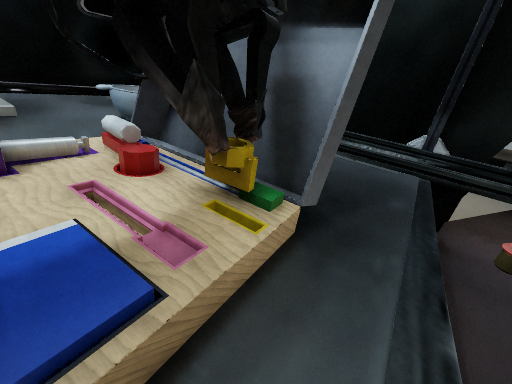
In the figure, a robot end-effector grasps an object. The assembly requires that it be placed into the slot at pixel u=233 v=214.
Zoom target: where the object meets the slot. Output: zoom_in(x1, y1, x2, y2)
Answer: zoom_in(190, 110, 330, 250)
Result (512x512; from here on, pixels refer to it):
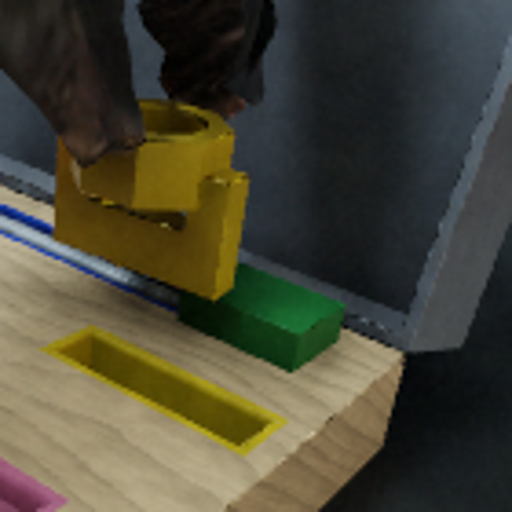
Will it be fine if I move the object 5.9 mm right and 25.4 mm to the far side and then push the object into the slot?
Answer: Not yet. That move goes the wrong way. Twist the object 6 degrees clockwise, as seen from its back end. Move the object 5.9 mm right and 25.4 mm to the near side. Then push it straight in.
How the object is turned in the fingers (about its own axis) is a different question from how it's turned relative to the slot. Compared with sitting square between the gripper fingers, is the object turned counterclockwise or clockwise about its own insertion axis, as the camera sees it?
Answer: Counterclockwise
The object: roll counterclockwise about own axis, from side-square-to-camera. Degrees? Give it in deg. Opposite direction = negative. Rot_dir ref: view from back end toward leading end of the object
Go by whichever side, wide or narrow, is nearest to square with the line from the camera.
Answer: -31
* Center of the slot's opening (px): [160, 383]
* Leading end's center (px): [140, 264]
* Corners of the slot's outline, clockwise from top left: [54, 349], [92, 331], [272, 420], [240, 445]
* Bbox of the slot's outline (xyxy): [54, 331, 272, 445]
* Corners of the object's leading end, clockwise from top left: [51, 240], [74, 230], [233, 288], [214, 301]
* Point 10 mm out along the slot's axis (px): [166, 331]
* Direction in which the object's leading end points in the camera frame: [-0.14, 0.88, 0.44]
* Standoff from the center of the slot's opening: 9.9 mm
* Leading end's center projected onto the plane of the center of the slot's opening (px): [135, 311]
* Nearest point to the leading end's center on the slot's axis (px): [166, 331]
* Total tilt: 1 degree
